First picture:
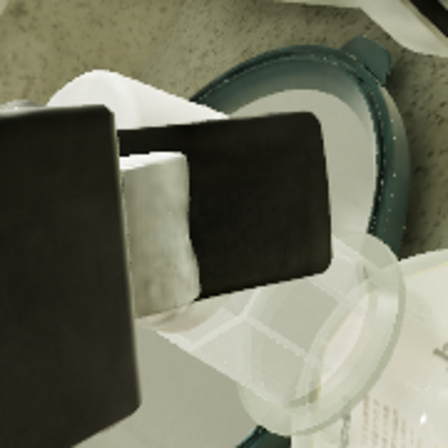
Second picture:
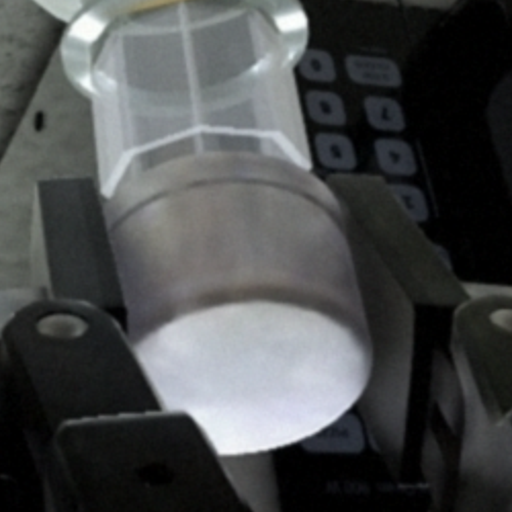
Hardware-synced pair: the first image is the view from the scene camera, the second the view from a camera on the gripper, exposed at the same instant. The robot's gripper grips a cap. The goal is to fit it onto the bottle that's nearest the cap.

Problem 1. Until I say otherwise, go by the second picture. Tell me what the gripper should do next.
Tilt the cap's rear end 13° farther from the camera, pivoting on its leading end. Move the cap 3 mm closer to the camera. Then slide it straight on.
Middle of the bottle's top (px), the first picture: [218, 264]
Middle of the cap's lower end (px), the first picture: [193, 222]
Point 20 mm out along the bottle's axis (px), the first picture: [111, 194]
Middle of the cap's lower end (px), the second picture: [214, 236]
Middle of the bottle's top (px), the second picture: [205, 180]
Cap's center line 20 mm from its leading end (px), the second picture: [237, 370]
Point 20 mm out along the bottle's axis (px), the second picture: [228, 328]
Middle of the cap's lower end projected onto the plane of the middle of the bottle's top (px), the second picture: [208, 193]
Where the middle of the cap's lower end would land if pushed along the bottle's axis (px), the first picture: [224, 243]
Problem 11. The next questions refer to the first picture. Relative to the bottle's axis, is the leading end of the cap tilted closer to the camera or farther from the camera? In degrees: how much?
Farther, 6°
